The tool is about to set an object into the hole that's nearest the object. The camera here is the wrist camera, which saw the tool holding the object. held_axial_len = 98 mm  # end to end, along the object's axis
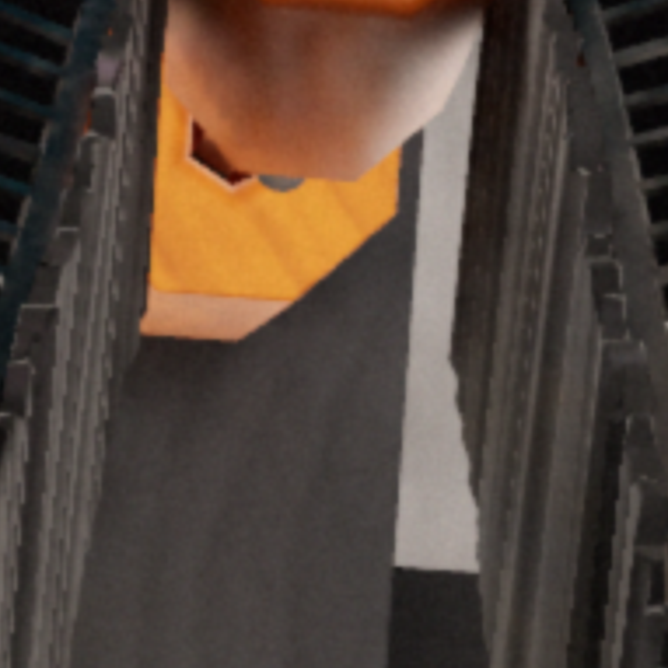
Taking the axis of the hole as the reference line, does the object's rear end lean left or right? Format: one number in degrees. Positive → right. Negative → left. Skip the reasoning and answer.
-4
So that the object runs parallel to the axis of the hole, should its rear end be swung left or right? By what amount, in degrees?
Right, 4 degrees
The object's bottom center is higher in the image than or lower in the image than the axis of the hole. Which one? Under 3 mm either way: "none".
Lower
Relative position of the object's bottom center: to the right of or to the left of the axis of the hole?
Right
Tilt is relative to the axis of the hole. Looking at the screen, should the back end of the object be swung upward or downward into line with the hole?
downward
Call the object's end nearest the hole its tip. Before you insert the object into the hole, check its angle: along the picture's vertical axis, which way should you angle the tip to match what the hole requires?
Up
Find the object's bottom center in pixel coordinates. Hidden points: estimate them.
(281, 167)
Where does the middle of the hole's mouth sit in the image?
(238, 131)
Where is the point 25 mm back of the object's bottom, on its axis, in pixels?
(294, 108)
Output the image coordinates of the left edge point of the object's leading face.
(253, 166)
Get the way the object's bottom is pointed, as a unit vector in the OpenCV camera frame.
[-0.07, 0.21, 0.97]
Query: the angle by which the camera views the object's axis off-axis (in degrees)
8 degrees
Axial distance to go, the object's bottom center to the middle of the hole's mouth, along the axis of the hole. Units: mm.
Can't tell exactly when looking along the axis: roughly 11 to 39 mm. A side view would help.
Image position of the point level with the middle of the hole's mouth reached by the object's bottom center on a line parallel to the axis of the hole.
(255, 193)
